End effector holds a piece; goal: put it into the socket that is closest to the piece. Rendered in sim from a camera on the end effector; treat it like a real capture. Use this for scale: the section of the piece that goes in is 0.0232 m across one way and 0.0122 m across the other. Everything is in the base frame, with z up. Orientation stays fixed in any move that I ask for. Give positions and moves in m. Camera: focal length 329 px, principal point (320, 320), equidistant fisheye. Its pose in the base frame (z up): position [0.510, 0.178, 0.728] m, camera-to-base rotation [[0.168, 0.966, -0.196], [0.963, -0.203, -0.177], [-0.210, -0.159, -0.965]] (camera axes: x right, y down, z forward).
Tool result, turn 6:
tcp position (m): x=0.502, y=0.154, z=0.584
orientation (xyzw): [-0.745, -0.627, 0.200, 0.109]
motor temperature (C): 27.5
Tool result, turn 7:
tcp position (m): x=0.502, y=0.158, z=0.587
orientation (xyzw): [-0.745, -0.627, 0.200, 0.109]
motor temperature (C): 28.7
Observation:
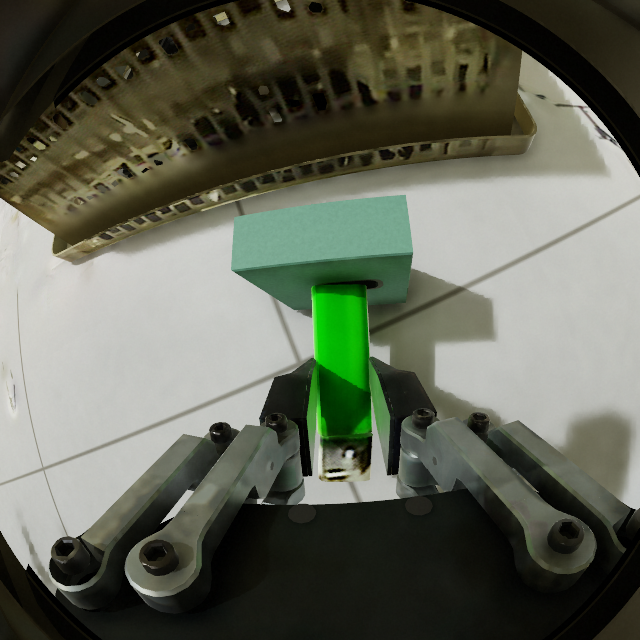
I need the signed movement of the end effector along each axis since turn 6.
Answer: x=0.000, y=0.004, z=0.003
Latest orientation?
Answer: [-0.745, -0.627, 0.200, 0.109]
